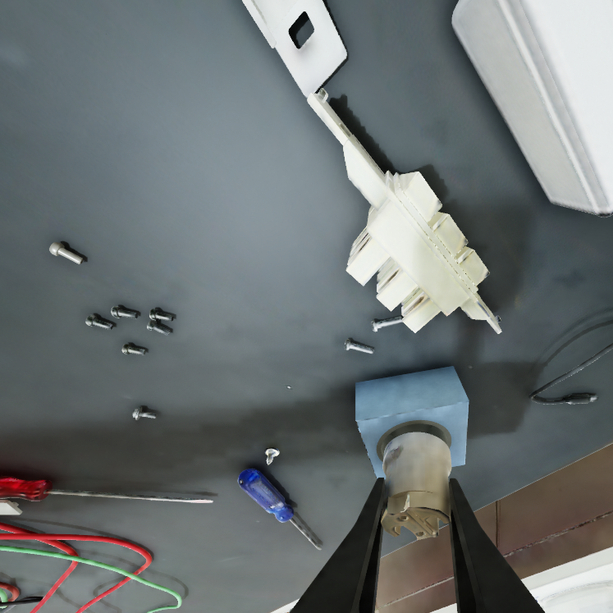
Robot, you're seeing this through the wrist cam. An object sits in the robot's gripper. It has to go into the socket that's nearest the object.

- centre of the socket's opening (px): (414, 447)
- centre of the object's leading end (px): (417, 455)
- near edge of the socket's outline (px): (409, 424)
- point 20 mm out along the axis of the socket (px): (419, 474)
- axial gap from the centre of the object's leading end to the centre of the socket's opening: 6.6 mm
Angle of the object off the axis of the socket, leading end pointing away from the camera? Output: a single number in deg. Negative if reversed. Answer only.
+5
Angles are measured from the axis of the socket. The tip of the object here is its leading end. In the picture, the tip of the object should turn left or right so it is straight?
left
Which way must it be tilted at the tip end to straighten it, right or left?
left
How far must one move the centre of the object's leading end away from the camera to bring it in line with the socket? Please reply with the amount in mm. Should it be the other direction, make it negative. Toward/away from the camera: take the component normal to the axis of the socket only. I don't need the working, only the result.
+0.3
